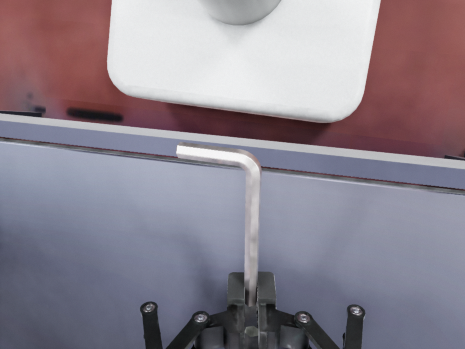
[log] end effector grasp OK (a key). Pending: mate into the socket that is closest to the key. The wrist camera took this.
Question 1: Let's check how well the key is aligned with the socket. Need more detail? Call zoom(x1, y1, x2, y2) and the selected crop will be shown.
zoom(200, 239, 310, 349)
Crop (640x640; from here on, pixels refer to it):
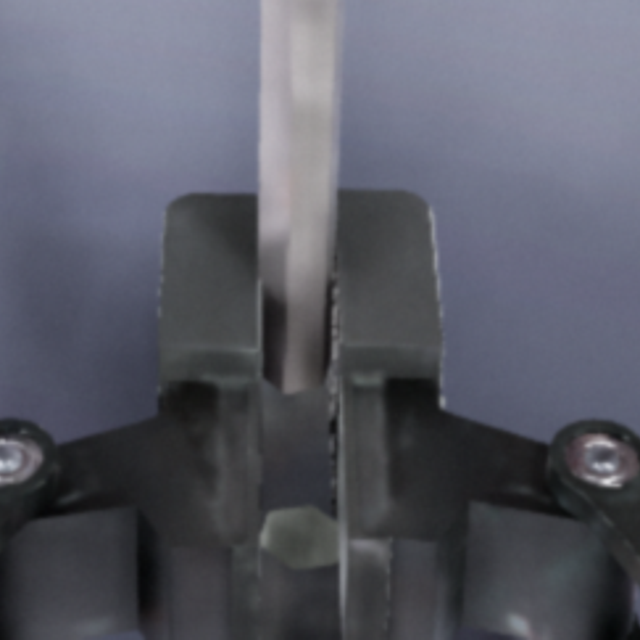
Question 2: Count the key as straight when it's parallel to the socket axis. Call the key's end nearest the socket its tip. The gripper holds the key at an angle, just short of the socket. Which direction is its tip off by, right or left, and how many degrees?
Right, 3 degrees
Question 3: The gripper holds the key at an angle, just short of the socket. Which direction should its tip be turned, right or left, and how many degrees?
Left, 3 degrees
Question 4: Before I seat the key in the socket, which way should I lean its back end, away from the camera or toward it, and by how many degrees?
Away from the camera, by 12 degrees.
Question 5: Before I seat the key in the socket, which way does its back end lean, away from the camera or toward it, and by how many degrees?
Toward the camera, by 12 degrees.
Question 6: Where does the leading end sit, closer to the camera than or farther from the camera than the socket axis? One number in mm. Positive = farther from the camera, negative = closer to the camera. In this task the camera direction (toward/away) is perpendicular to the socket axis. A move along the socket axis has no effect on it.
4.5
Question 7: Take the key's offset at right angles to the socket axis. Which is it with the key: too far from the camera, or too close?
Too far from the camera, 4.5 mm.
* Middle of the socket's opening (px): (303,537)
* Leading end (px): (293,366)
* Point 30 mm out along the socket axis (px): (337,221)
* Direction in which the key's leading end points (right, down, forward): [0.01, 0.85, 0.53]
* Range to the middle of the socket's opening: 19.3 cm
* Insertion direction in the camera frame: [-0.07, 0.93, 0.35]
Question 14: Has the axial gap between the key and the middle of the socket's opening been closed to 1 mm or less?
No
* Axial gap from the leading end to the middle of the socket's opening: 12.7 mm
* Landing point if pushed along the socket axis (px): (280,493)
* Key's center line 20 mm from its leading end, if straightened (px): (315,153)
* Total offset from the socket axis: 5.1 mm
